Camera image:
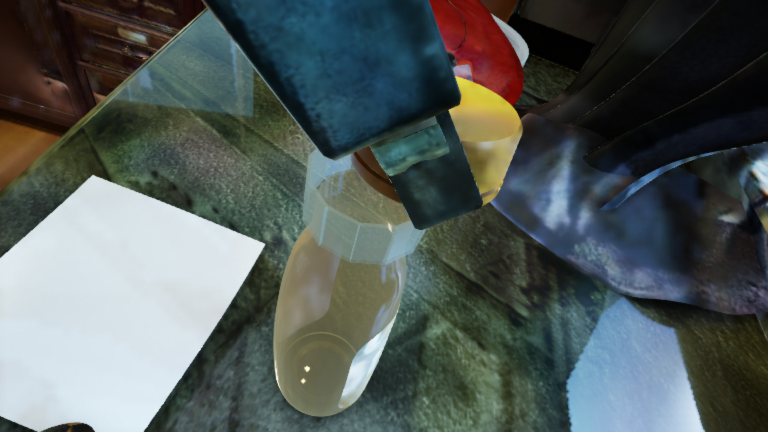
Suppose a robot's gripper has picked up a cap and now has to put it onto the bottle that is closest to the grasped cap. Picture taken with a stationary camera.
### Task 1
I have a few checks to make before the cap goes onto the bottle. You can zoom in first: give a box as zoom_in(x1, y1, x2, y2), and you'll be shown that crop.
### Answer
zoom_in(250, 20, 590, 360)
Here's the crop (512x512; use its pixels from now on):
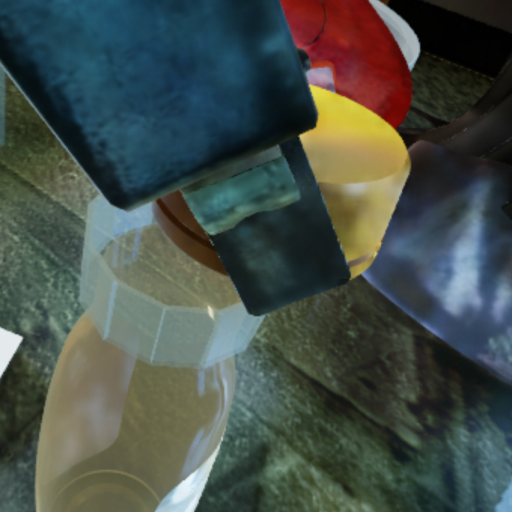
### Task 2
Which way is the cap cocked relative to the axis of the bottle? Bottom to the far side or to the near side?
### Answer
Near side
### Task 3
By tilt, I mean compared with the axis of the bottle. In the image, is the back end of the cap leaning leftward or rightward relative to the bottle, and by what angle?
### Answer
Leftward, 4°
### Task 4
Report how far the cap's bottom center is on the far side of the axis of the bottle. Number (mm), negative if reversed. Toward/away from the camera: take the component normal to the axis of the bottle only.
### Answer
+5
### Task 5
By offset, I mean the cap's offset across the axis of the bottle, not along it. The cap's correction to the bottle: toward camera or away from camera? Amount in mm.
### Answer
Toward camera, 5 mm.
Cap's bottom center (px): (263, 216)
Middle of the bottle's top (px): (188, 234)
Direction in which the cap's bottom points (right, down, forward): [-0.17, 0.77, 0.62]
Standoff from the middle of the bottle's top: 8 mm
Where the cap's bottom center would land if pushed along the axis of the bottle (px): (254, 241)
